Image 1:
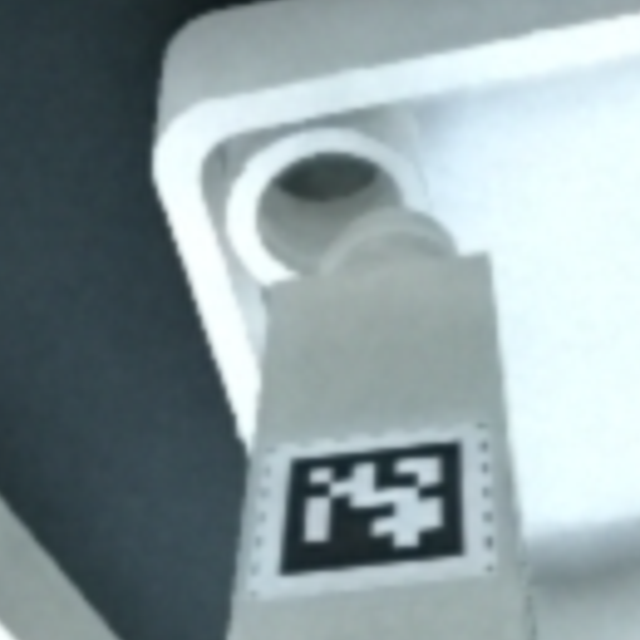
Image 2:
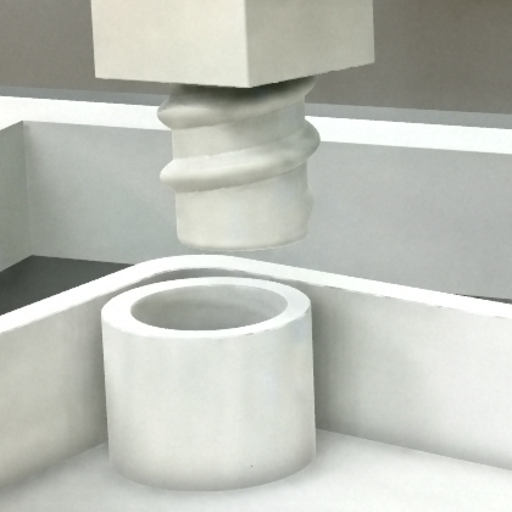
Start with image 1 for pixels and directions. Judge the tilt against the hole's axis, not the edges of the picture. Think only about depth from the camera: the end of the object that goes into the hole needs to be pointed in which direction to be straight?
Toward the camera

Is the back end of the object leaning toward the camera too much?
Yes

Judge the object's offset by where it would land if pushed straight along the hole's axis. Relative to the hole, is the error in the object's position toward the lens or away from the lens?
Away from the lens

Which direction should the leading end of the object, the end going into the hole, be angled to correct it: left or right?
left

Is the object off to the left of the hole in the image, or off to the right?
It's off to the right.

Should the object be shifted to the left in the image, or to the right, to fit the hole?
It should be shifted to the left.

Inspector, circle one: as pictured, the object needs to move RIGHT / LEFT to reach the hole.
Left
